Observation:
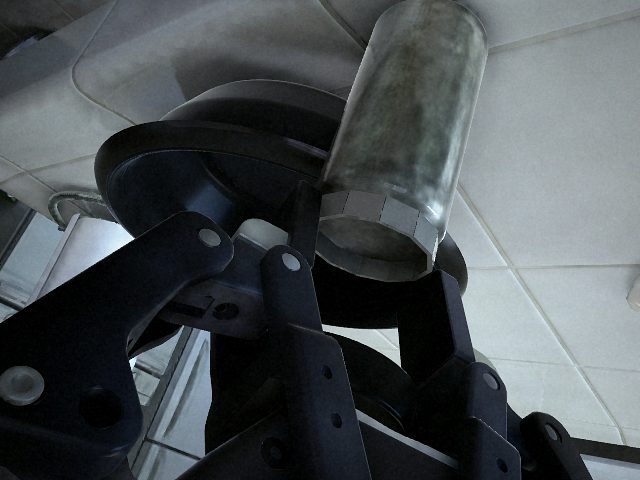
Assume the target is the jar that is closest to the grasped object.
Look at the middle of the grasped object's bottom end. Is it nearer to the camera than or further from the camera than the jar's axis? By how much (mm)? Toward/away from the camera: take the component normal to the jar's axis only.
Nearer, 3.0 mm

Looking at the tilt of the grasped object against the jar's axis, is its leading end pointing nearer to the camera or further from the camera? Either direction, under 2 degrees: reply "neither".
Further

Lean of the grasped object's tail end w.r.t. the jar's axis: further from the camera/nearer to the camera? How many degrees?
Nearer, 12 degrees
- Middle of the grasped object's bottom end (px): (330, 376)
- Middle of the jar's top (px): (366, 251)
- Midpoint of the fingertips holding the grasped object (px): (362, 248)
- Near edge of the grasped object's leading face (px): (343, 335)
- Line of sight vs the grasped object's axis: 65 degrees
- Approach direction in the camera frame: [0.29, -0.85, 0.43]
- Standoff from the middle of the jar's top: 38.2 mm
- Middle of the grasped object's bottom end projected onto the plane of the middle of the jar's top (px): (368, 246)
